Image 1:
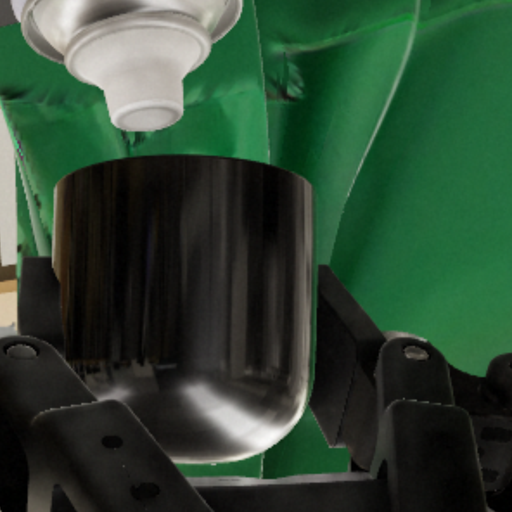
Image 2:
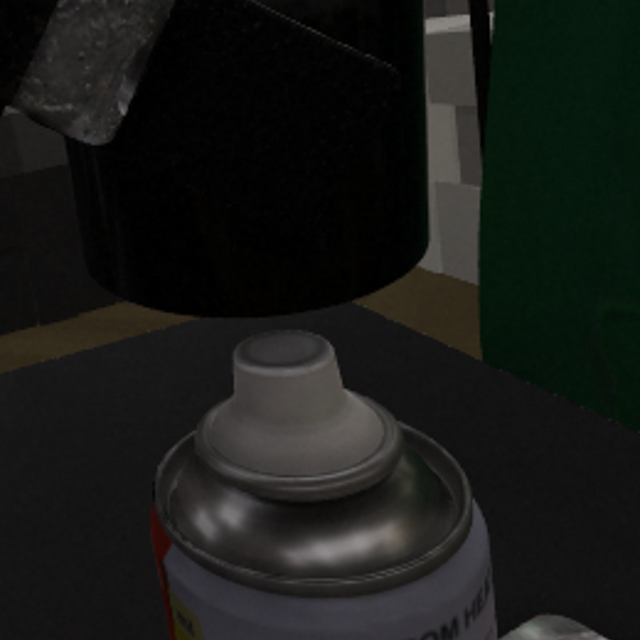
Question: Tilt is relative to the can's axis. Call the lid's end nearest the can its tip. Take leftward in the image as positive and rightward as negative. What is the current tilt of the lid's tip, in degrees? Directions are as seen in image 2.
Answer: 3°
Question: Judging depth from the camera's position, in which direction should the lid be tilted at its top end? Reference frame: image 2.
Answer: Away from the camera's position
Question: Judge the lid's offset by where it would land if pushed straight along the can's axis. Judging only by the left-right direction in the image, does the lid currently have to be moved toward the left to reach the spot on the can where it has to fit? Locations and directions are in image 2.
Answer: No
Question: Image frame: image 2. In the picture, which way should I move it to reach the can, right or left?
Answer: right
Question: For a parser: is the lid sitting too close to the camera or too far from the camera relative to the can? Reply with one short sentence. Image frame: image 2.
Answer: It is too far from the camera.
